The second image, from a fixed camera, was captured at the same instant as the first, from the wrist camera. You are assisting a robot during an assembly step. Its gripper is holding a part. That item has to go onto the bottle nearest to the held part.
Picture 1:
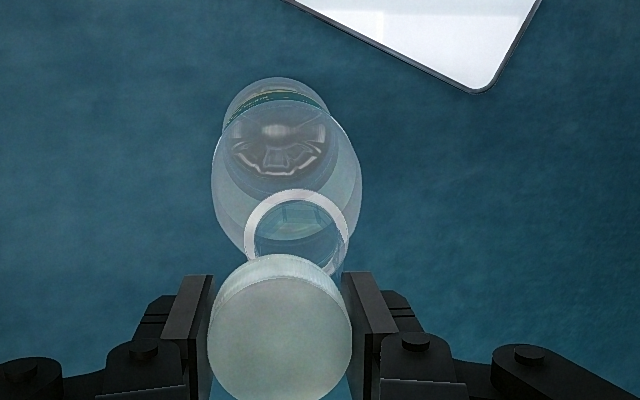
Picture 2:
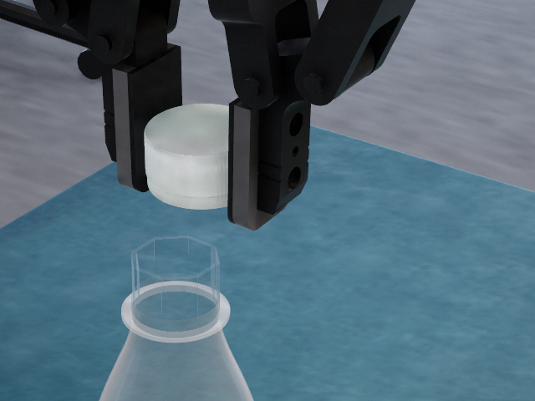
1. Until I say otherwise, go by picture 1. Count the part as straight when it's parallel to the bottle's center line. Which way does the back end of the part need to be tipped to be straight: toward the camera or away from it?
The back end needs to be tipped away from the camera.

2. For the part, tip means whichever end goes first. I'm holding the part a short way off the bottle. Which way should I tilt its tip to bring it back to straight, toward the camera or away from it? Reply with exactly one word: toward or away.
toward

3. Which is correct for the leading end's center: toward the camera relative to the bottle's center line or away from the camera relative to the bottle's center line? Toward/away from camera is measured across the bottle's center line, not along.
away

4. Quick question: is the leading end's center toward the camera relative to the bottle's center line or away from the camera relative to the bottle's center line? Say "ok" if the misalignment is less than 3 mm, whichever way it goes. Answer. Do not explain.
away

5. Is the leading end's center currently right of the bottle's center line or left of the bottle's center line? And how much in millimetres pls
6.8 mm left

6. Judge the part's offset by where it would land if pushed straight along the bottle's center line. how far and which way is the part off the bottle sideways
6.8 mm left
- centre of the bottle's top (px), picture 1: (299, 260)
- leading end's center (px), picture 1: (278, 315)
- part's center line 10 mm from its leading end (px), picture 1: (279, 333)
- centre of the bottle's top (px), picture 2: (175, 257)
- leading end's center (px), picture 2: (203, 181)
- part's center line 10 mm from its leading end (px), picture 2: (202, 149)
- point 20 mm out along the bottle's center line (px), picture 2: (174, 194)
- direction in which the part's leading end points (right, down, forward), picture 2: [0.00, 0.86, 0.50]
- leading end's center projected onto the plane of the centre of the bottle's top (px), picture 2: (203, 257)
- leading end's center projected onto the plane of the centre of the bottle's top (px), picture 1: (276, 276)

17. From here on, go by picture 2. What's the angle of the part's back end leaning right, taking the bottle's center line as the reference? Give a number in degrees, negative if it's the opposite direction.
-1
